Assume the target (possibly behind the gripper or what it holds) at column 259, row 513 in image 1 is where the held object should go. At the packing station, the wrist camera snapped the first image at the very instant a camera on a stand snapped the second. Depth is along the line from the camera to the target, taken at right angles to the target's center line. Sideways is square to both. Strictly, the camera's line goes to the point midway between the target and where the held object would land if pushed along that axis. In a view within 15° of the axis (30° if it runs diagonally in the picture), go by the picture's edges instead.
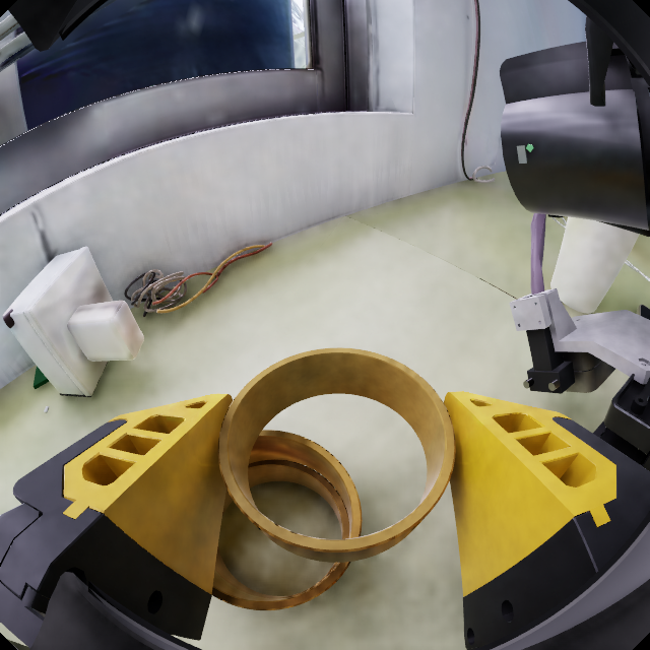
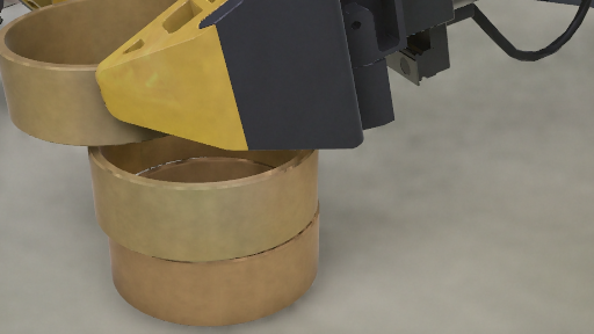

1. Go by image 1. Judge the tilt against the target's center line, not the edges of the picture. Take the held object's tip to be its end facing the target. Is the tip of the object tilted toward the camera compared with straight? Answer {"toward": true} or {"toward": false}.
{"toward": true}
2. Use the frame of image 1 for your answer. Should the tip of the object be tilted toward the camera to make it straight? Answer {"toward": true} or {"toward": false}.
{"toward": false}
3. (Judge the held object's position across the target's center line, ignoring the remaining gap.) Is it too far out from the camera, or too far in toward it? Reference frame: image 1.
Too far out from the camera, 6 mm.
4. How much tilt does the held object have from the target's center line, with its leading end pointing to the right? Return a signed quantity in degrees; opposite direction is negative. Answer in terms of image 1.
-1
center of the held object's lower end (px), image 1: (337, 464)
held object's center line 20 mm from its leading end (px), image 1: (336, 436)
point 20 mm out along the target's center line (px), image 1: (243, 498)
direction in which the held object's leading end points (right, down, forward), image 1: [0.04, 0.77, 0.64]
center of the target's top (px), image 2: (204, 133)
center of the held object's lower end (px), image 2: (122, 97)
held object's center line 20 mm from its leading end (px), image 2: (113, 36)
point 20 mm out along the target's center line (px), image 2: (201, 70)
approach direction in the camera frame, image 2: [-0.01, 0.89, 0.46]
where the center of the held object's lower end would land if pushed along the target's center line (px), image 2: (123, 110)
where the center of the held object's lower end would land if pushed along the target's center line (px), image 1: (337, 469)
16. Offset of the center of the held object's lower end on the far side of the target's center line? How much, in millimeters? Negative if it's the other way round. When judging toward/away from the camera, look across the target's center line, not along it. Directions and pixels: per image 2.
21
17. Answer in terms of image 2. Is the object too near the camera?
No
